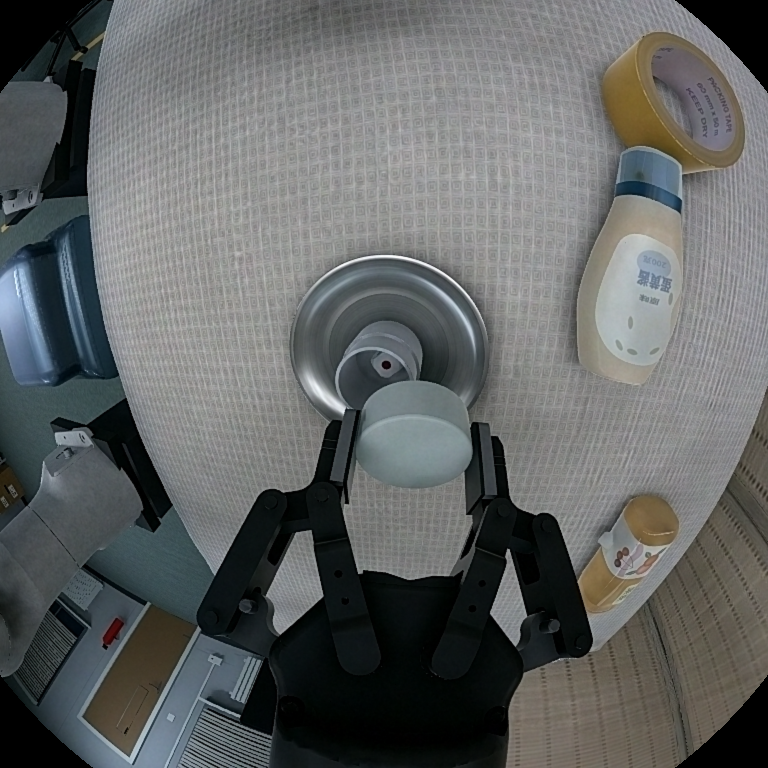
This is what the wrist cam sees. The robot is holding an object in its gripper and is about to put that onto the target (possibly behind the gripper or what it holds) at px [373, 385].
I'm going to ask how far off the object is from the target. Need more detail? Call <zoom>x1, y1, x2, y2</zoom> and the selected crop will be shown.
<zoom>280, 300, 530, 550</zoom>
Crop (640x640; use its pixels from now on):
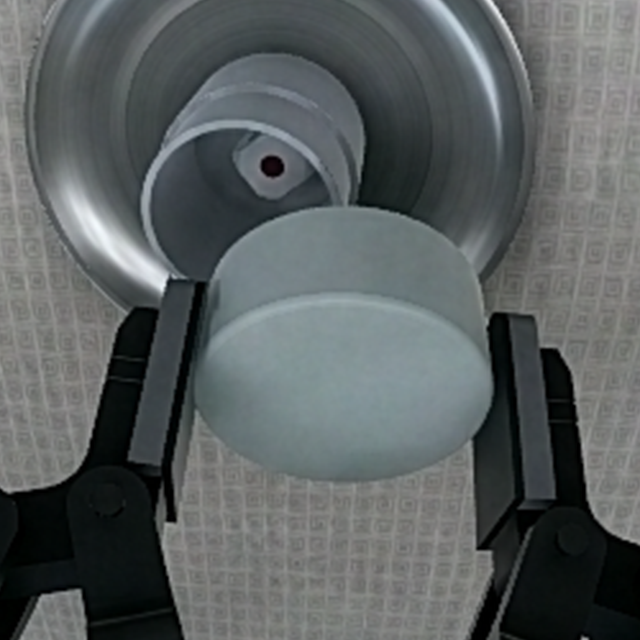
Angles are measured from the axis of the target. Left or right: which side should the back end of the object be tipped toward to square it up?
Left
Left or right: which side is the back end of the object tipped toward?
Right
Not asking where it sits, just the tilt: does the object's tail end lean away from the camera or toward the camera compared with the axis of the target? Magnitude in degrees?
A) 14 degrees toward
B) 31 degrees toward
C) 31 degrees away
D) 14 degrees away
D
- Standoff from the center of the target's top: 28.1 mm
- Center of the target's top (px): (240, 218)
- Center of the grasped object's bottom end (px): (344, 311)
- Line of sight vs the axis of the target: 27 degrees
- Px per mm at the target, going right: 4.6
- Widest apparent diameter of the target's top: 206 px
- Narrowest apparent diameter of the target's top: 182 px
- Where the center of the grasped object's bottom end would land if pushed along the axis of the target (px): (354, 245)
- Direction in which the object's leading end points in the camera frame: [0.09, -0.64, 0.76]
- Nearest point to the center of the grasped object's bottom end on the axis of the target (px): (212, 279)
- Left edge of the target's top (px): (141, 189)
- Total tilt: 16 degrees
